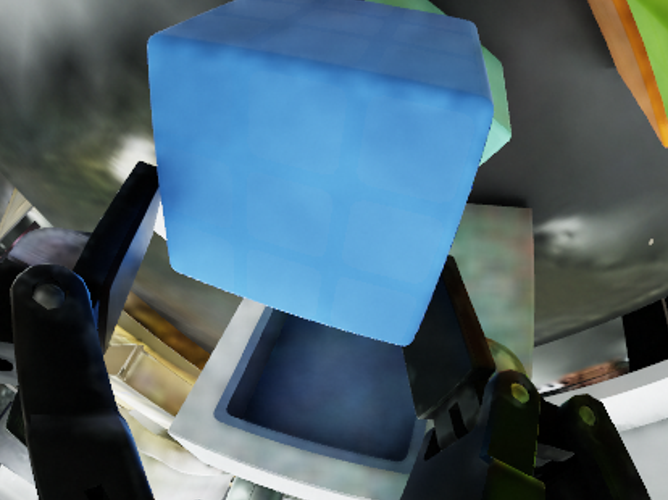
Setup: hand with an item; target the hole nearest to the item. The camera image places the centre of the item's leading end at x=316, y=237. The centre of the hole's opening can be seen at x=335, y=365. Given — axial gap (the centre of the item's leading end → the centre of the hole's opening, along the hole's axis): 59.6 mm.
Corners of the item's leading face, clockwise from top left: x=258, y=160, x=435, y=205, x=407, y=351, x=164, y=269
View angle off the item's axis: 47.9°

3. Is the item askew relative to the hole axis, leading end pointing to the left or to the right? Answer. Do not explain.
Left

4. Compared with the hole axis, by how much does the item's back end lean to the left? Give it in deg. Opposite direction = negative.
-12.9
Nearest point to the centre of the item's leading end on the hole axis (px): x=312, y=258
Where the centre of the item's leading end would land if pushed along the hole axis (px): x=338, y=348

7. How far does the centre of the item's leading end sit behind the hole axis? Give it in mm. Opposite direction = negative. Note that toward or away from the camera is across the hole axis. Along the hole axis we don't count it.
7.1

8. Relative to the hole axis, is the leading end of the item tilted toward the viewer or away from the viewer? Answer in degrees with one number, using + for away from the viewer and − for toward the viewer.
-1.6

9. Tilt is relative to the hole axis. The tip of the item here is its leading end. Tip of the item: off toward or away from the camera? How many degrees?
Toward, 1.6°

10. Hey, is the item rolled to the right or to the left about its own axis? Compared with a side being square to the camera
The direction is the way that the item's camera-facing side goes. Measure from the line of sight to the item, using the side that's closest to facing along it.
Left
